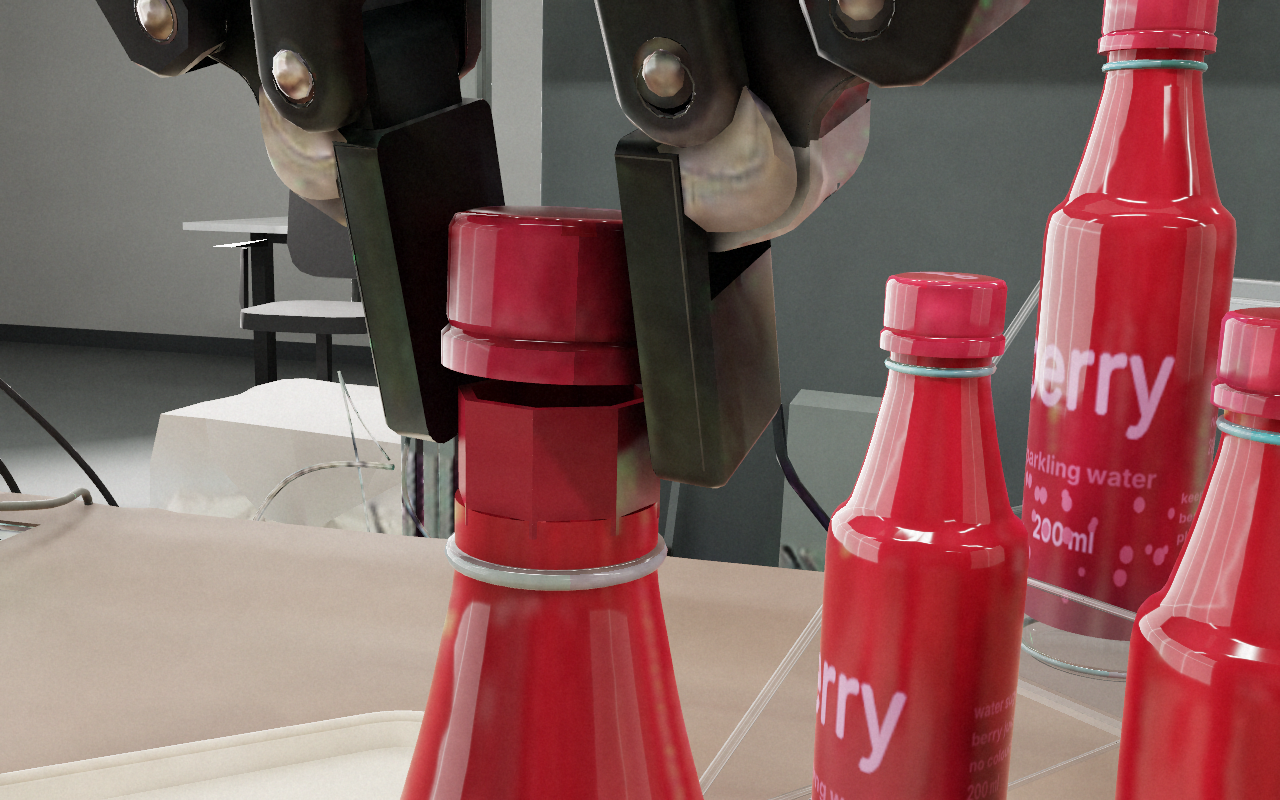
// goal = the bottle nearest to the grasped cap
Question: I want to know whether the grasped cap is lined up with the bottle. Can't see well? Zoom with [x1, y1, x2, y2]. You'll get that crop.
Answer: [410, 130, 760, 480]
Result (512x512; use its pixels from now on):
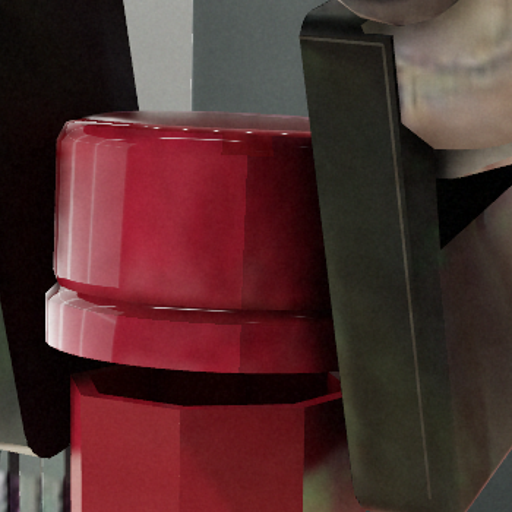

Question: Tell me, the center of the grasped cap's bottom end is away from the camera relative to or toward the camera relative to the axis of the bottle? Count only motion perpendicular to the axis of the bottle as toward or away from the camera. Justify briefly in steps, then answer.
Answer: Leading end at (230, 343), bottle at (218, 382)
Gap along the axis ≈ 2.9 mm
Pushed straight on, it lands at (230, 378)
Its miss has a component of 3.2 px away from the camera
Scale that way ≈ 2.19 px/mm
Offset = 3.2 / 2.19 = 1.5 mm
So: Away

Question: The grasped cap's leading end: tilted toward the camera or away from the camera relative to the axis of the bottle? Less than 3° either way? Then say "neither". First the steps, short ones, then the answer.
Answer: If it were straight, the grasped cap would be seen about 81° from end-on
It's seen about 82° from end-on
Its rear end leans 82 - 81 = 1° away from the camera, so its leading end points toward the camera
So: neither

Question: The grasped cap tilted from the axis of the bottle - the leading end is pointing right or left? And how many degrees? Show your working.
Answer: Leading end at (230, 343)
10 mm back along its center line: (234, 217)
If it were straight, that would be at (232, 217)
The difference has a component of 2.8 px right
At about 12.72 px/mm, that's 2.8 / 12.72 = 0.2 mm
Its rear end leans asin(0.2 / 10) = 1° that way, so its leading end points left
So: Left, 1°
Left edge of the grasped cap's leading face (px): (45, 336)
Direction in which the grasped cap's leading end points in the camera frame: [-0.04, 0.98, 0.17]
